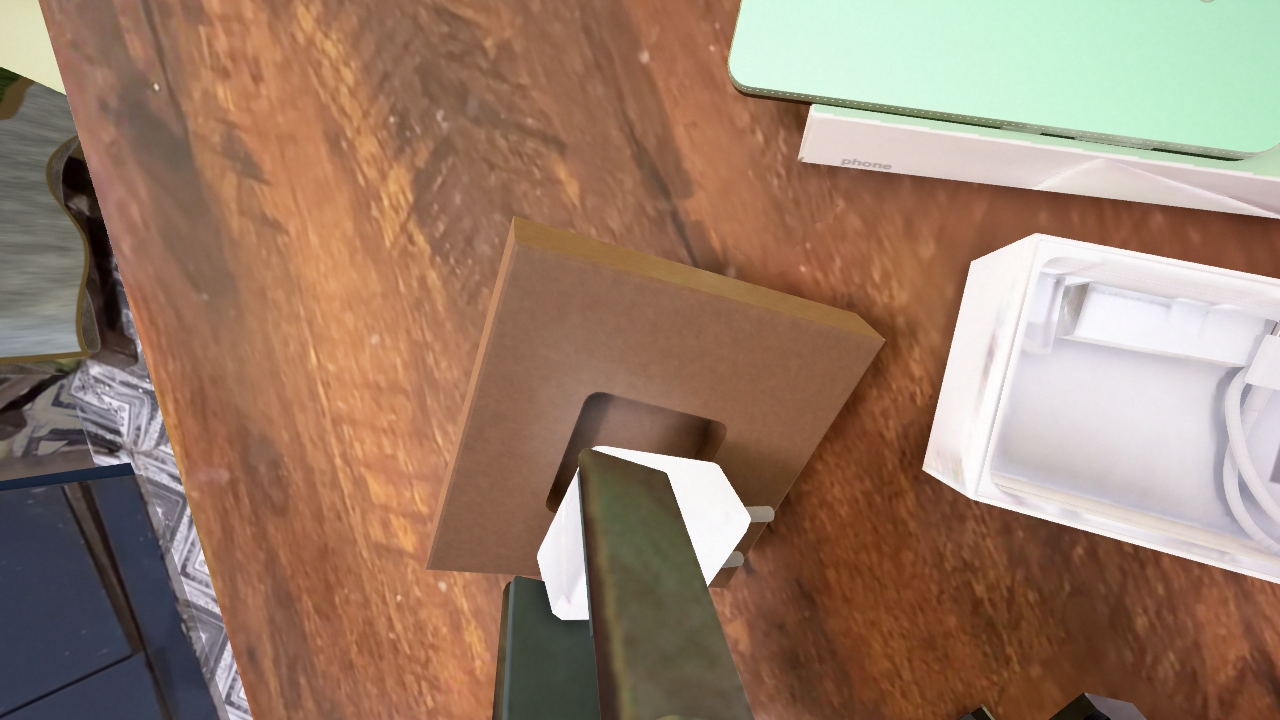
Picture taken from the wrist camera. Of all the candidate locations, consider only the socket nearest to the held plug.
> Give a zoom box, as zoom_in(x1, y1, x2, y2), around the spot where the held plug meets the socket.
zoom_in(470, 310, 860, 700)
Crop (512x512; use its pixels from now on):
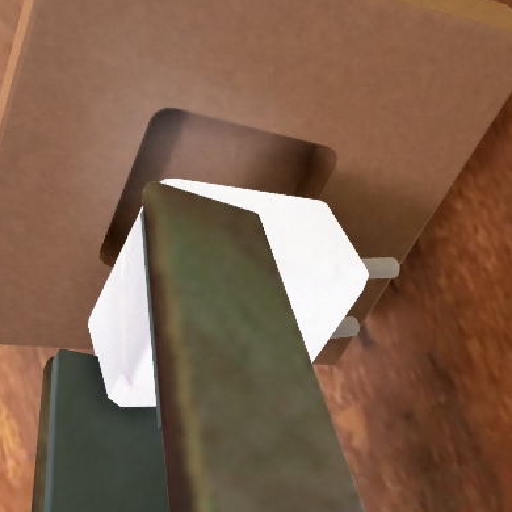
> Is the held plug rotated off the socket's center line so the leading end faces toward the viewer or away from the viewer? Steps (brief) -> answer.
If it were straight, the held plug would be seen about 48° from end-on
It's seen about 54° from end-on
Its rear end leans 54 - 48 = 6° away from the viewer, so its leading end points toward the viewer
=> Toward
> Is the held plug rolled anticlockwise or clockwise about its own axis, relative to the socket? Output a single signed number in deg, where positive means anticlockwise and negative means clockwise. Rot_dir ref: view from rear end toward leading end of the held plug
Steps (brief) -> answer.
Across its leading end, its midline runs from (114, 257) to (288, 262)
Matched to the socket, that would run from (113, 260) to (289, 259)
So it's rolled about 3° clockwise
=> -3
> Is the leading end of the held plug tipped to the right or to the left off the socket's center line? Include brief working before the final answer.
Leading end at (207, 259)
10 mm back along its center line: (222, 297)
If it were straight, that would be at (216, 296)
The difference has a component of 5.8 px to the right
At about 4.94 px/mm, that's 5.8 / 4.94 = 1.2 mm
Its rear end leans asin(1.2 / 10) = 7° that way, so its leading end points to the left
=> Left
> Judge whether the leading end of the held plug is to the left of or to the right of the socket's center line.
Left
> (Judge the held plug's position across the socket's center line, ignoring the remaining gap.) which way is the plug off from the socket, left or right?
left
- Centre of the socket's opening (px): (218, 208)
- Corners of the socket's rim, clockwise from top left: (155, 105), (348, 141), (268, 290), (91, 272)
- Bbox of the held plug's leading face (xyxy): [80, 173, 333, 330]
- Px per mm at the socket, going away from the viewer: 3.1
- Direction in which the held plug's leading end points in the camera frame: [-0.32, -0.57, 0.75]
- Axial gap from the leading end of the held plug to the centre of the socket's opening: 14.3 mm
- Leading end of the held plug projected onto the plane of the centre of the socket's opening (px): (195, 213)
